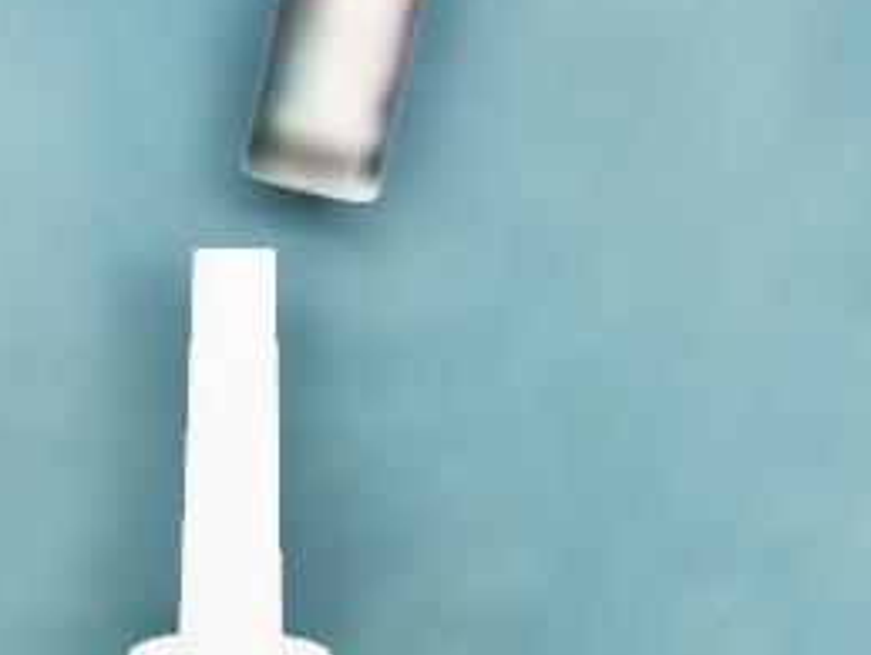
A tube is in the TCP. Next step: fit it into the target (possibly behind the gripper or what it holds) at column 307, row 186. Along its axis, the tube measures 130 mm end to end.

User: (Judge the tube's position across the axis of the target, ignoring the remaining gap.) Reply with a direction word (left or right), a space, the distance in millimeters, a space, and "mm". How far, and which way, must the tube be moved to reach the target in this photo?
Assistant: right 4.4 mm

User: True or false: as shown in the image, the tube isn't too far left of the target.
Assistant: False

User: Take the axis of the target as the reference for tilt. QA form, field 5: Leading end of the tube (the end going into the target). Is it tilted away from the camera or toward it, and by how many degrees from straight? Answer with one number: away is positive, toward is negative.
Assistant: 8°

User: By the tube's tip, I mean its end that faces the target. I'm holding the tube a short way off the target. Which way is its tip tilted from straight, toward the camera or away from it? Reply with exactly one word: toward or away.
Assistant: away

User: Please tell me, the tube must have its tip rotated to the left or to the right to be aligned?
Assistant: To the right.
